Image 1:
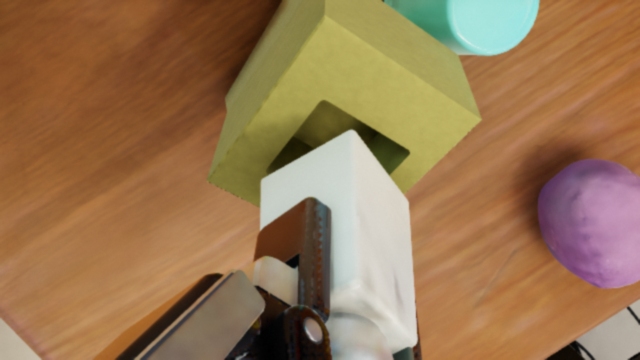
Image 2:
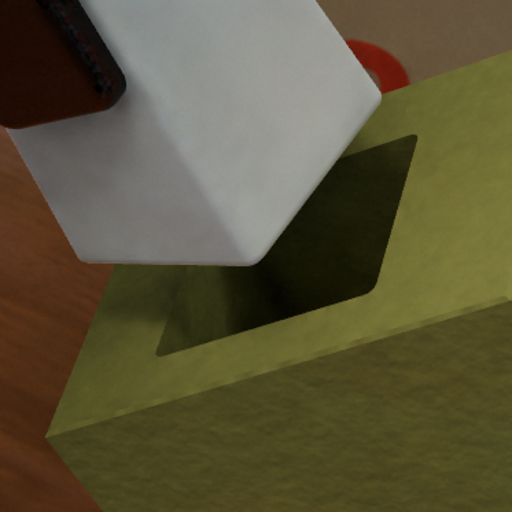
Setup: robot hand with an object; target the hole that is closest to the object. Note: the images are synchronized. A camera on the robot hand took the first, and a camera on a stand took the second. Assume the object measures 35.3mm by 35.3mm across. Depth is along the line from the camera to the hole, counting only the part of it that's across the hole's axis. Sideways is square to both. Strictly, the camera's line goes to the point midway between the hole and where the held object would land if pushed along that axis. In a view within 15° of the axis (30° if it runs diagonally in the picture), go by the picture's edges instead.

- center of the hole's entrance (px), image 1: x=336, y=162
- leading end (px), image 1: x=335, y=190
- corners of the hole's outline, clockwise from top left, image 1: x=322, y=98, x=412, y=152, x=348, y=216, x=264, y=172
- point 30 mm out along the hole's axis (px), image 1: x=336, y=223
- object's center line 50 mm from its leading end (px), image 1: x=339, y=315
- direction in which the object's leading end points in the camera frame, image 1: [0.01, -0.61, 0.79]
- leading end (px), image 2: x=233, y=182
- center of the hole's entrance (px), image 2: x=288, y=243
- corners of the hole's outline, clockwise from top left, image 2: x=211, y=200, x=419, y=131, x=374, y=292, x=152, y=359
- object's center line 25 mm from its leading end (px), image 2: x=144, y=42
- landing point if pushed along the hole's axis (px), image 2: x=278, y=249
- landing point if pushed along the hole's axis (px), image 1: x=335, y=166
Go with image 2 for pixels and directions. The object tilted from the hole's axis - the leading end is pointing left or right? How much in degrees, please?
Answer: left, 2°
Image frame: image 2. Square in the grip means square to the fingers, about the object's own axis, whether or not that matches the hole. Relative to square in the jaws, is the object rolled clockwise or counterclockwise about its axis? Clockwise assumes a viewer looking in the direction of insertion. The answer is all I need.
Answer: clockwise
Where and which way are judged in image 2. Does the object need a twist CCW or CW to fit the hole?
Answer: It needs a 22° twist CCW.
